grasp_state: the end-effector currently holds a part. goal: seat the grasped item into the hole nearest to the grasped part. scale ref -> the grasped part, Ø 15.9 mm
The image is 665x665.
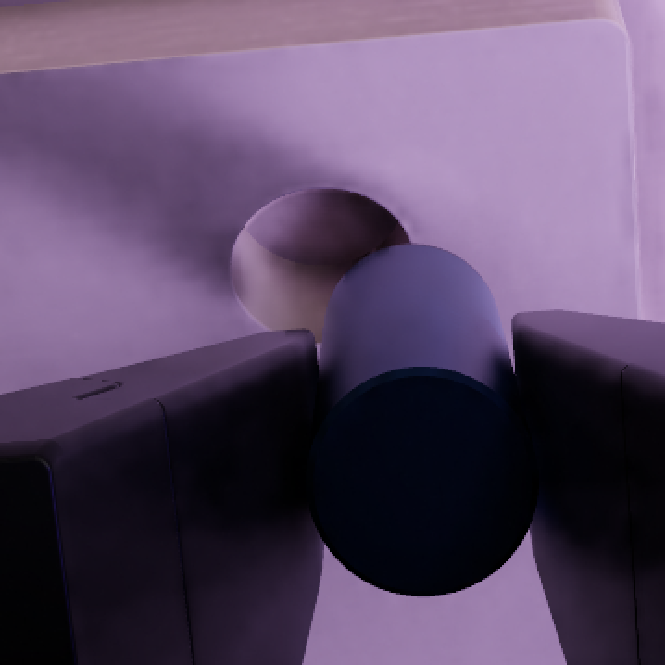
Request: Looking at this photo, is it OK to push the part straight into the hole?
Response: Not yet. Tilt the part's tail end 22.8 degrees away from the viewer, pivoting on its leading end. Shift the part 7.9 mm to the left and 0.5 mm away from the viewer. Then guide it straight in.
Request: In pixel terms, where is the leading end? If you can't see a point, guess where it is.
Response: [411, 330]
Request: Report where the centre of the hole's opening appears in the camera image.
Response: [322, 267]
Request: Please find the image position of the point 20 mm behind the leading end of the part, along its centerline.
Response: [415, 382]
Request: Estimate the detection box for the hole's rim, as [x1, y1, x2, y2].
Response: [232, 190, 413, 342]
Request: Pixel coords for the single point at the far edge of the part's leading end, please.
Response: [416, 417]
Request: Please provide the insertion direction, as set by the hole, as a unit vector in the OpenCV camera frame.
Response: [-0.02, -0.43, 0.90]
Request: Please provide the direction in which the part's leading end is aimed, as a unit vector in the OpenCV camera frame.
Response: [0.02, -0.04, 1.00]
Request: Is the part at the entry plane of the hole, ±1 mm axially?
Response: No
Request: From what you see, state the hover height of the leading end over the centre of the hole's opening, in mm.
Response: 11.7 mm
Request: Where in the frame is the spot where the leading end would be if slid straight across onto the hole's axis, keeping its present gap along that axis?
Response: [324, 339]
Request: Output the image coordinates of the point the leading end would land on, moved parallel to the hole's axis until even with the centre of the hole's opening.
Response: [405, 258]
